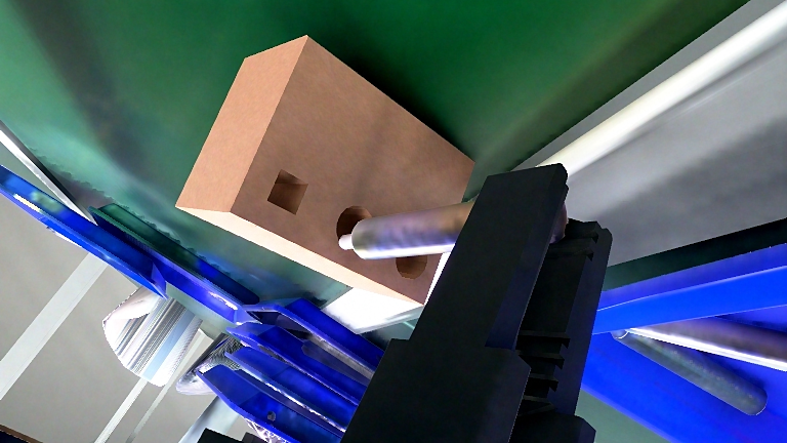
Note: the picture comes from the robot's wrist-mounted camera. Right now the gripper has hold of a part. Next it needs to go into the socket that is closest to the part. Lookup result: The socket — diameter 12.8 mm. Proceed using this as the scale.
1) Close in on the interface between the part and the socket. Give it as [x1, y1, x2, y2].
[230, 130, 440, 340]
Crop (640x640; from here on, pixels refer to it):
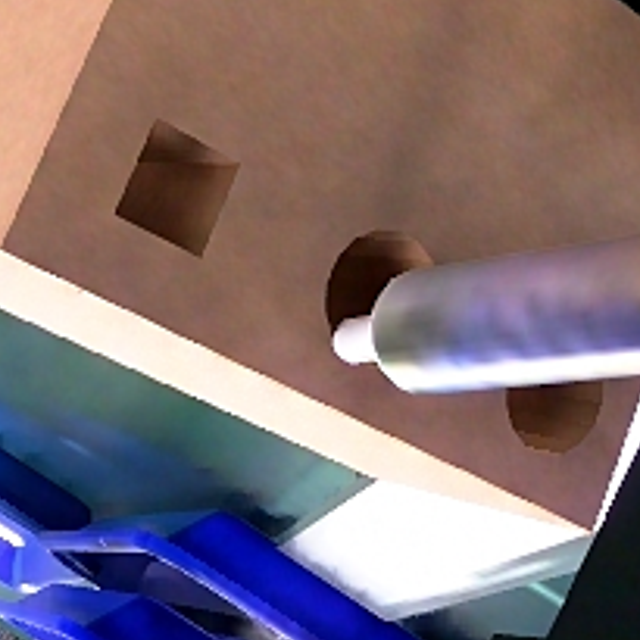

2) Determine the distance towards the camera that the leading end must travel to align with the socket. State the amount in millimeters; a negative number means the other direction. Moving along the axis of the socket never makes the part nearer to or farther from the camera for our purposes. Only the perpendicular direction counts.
-5

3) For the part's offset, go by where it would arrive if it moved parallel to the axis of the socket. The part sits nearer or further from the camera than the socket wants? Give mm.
Nearer, 5 mm.

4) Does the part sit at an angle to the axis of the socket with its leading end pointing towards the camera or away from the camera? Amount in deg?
4 deg towards

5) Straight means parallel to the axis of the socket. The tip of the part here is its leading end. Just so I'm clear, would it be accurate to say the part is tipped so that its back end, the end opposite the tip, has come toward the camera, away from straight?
No

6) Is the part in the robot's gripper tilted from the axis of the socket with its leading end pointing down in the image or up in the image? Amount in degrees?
10 deg down

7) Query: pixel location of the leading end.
(344, 342)

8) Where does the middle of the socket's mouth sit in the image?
(383, 298)

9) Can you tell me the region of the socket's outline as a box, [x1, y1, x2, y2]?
[325, 229, 439, 367]

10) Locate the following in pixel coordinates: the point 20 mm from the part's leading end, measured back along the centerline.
(498, 322)

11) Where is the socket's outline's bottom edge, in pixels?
(373, 368)

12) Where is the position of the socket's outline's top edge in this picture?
(393, 229)

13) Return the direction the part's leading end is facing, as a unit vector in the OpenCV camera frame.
[-0.69, 0.11, 0.71]

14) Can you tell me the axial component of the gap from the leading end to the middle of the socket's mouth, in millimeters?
2

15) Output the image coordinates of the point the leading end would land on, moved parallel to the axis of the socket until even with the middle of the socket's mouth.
(330, 340)
